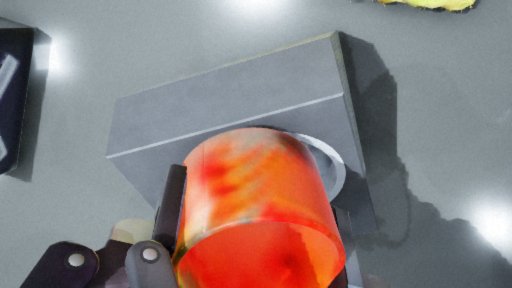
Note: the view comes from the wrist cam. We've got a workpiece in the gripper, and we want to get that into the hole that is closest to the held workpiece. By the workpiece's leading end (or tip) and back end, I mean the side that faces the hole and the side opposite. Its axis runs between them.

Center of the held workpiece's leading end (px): (247, 176)
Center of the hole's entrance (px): (269, 183)
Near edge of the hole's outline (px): (267, 138)
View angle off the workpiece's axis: 46.9°
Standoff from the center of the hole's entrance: 6 mm
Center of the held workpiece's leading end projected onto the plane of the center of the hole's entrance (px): (247, 165)
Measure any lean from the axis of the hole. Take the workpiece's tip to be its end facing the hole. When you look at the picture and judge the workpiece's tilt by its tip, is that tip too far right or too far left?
The tip is too far left.
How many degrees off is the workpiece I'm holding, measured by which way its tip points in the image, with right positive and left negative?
-3.2°
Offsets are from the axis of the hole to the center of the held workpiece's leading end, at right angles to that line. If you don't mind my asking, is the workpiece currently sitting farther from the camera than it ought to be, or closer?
closer
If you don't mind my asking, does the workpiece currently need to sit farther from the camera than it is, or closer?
farther
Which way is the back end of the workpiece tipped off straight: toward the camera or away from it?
The back end is tipped toward the camera.
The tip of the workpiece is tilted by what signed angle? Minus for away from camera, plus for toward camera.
-5.7°
